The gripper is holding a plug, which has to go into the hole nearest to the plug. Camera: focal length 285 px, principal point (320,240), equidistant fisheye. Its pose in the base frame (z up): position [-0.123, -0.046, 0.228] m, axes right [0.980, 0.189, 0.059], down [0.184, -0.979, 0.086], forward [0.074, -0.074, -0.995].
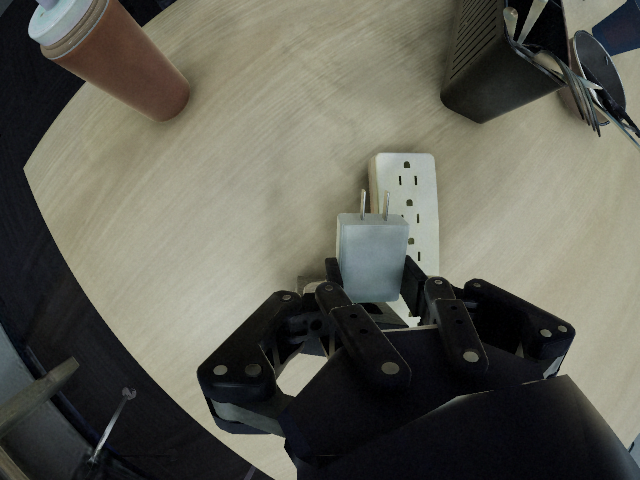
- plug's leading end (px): (366,293)
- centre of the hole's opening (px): (349,305)
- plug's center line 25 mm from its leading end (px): (370,257)
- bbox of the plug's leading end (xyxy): [333, 283, 400, 304]
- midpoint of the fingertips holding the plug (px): (366,269)
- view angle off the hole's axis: 74°
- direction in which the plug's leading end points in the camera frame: [-0.02, 0.92, 0.38]
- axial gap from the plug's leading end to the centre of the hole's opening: 8.7 mm
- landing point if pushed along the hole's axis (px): (363,307)
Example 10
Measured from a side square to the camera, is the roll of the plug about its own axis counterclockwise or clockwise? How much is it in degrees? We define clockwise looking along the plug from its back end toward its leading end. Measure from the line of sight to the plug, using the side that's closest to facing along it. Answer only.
15° counterclockwise
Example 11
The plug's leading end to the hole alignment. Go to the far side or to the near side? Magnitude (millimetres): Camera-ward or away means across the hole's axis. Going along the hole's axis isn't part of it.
Hard to tell from this view: probably between 9.0 mm to the near side and 1.0 mm to the far side. I'd look again from closer, or from another side.
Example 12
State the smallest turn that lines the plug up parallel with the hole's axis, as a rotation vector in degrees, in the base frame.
[-18, 0, -10]
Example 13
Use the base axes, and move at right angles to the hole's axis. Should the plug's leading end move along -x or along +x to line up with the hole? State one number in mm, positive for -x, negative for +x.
+8.6
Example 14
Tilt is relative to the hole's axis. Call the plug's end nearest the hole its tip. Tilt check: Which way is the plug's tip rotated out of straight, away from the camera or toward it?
The tip is rotated 20° away from the camera.
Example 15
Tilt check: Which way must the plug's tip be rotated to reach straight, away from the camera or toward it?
The tip must be rotated 20° toward the camera.
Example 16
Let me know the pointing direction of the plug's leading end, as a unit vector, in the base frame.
[0.17, -0.94, -0.30]
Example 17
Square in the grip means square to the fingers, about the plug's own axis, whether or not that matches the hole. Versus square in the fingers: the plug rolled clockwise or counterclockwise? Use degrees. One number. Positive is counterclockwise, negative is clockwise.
+1
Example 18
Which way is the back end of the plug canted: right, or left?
It's canted left.
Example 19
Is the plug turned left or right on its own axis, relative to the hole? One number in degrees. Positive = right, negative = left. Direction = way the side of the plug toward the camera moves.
+1
